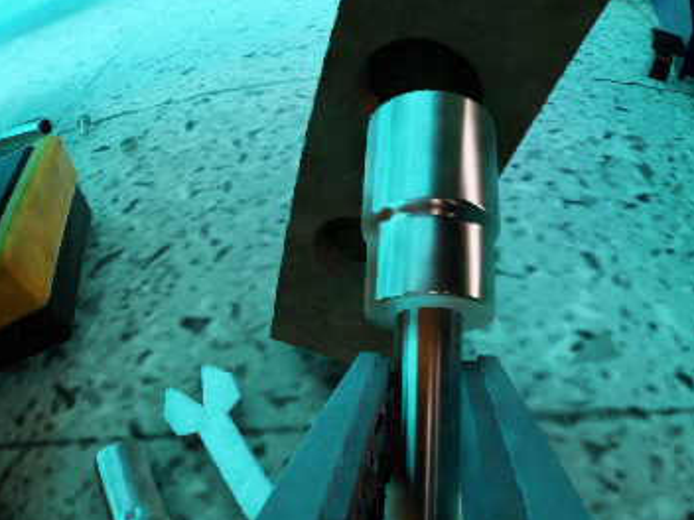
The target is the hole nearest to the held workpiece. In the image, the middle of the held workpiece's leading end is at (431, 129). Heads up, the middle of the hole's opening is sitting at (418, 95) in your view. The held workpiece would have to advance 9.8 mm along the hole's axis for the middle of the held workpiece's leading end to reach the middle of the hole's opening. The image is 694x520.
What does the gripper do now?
Swing the held workpiece's tail end 15° left and 18° toward the camera, pivoting on its leading end. Move the held workpiece 5.3 mm left and 1.5 mm toward the camera. Then guide it straight in.

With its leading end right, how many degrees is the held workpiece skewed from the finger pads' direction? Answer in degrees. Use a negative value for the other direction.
-1

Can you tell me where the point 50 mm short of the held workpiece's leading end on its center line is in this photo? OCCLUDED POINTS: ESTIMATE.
(429, 360)

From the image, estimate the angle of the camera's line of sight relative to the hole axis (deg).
28°

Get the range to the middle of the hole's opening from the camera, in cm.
12.2 cm

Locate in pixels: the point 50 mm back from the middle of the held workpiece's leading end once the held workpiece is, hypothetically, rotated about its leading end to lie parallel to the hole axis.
(372, 302)

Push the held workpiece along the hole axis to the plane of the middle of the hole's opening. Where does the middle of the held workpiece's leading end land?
(439, 109)

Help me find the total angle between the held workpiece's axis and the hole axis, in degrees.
24°
